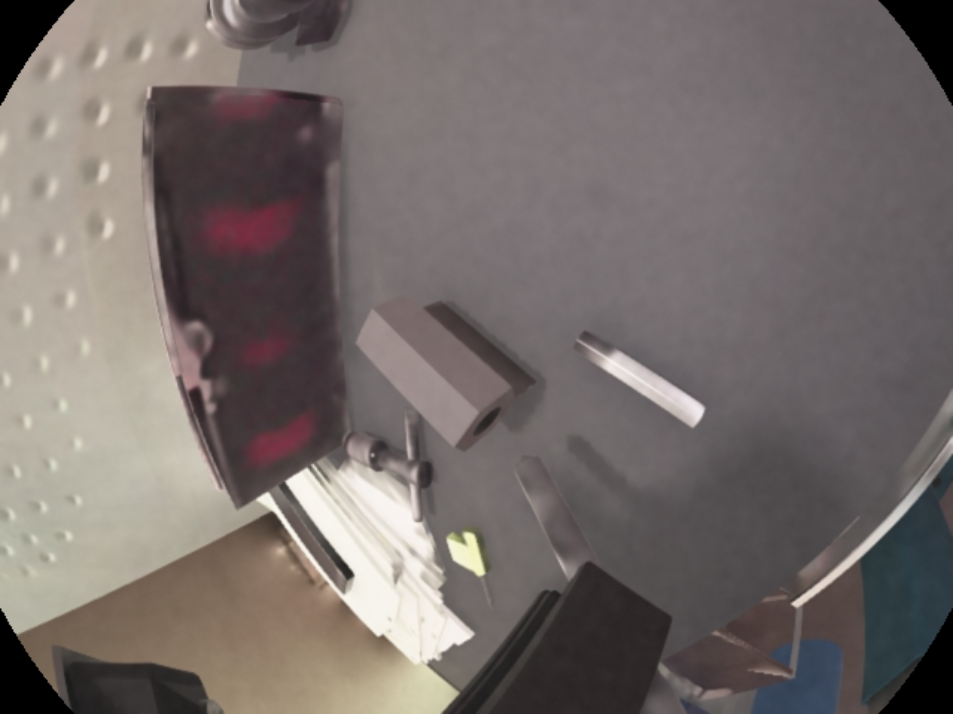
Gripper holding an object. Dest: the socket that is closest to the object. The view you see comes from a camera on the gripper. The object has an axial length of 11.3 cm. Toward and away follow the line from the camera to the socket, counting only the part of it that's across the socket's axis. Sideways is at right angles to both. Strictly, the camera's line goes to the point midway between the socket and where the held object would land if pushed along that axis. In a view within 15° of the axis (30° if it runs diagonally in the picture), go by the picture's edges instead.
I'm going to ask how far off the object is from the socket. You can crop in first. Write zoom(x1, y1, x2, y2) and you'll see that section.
zoom(420, 340, 630, 550)
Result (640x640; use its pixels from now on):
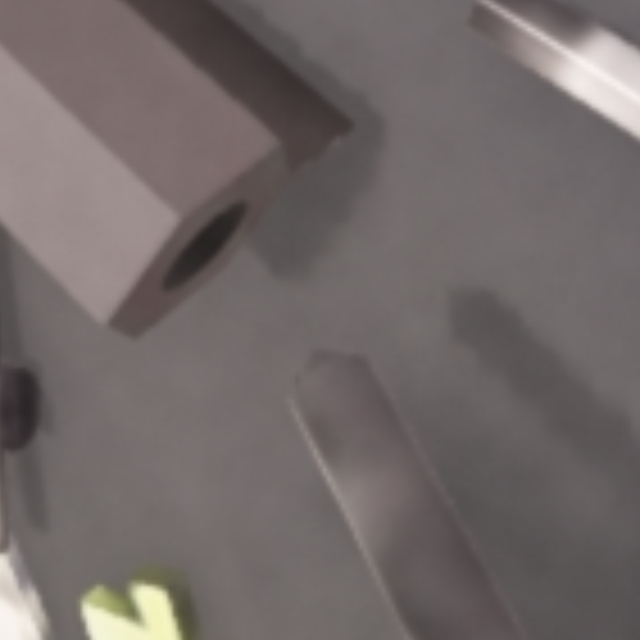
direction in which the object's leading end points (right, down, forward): [-0.35, -0.64, 0.69]
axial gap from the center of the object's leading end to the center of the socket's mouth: 14 mm
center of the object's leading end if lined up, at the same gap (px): (317, 353)
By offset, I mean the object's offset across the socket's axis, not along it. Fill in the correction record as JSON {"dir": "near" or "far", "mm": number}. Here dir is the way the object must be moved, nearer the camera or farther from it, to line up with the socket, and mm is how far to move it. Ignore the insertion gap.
{"dir": "far", "mm": 4}
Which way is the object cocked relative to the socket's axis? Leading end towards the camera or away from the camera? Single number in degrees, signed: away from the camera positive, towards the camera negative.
22
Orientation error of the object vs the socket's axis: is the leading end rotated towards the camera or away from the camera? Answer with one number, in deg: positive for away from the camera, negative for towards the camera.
22
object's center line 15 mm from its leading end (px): (389, 494)
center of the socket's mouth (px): (204, 247)
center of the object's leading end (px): (314, 351)
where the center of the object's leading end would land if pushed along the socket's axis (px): (197, 242)
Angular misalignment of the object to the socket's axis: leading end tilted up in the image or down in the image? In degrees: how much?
17° up
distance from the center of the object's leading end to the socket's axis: 4 mm
